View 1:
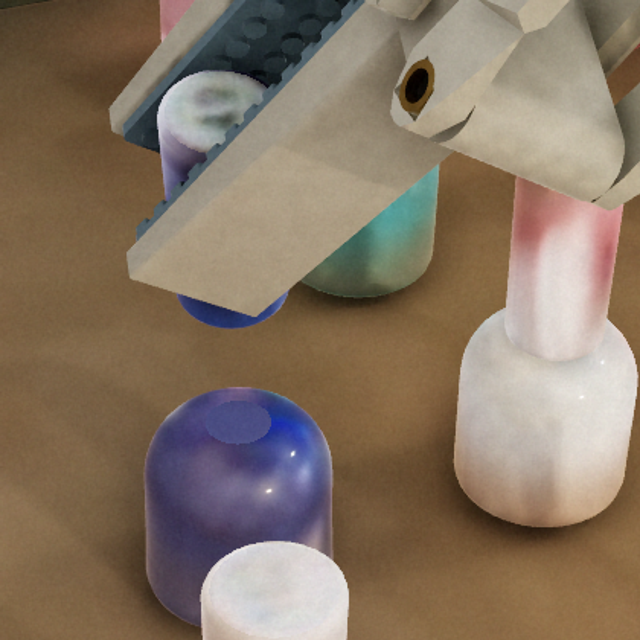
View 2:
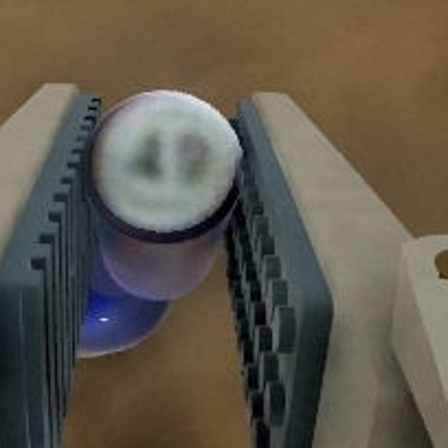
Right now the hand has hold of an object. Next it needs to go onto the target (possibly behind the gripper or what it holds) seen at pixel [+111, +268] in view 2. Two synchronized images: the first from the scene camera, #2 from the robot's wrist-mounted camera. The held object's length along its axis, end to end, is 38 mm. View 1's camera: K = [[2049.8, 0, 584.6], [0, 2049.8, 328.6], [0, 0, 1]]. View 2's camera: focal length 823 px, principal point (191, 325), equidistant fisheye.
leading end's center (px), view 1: (232, 285)
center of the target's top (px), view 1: (238, 422)
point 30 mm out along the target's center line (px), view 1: (236, 266)
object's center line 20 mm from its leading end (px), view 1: (227, 197)
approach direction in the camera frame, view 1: [-0.10, 0.78, 0.62]
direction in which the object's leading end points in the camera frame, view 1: [-0.10, 0.59, 0.80]
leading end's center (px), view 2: (158, 245)
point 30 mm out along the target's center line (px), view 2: (155, 241)
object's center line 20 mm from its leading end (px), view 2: (160, 208)
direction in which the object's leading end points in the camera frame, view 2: [-0.05, 0.13, 0.99]
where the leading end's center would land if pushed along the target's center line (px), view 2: (121, 267)
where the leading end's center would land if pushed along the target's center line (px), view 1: (234, 415)
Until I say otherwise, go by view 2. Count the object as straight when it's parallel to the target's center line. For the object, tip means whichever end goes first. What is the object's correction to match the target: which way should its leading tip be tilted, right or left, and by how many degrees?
Left, 14.3 degrees
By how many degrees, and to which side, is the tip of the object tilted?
14.3° to the right
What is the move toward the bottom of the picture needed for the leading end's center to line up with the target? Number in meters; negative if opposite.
+0.0003
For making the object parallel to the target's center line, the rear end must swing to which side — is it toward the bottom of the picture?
yes
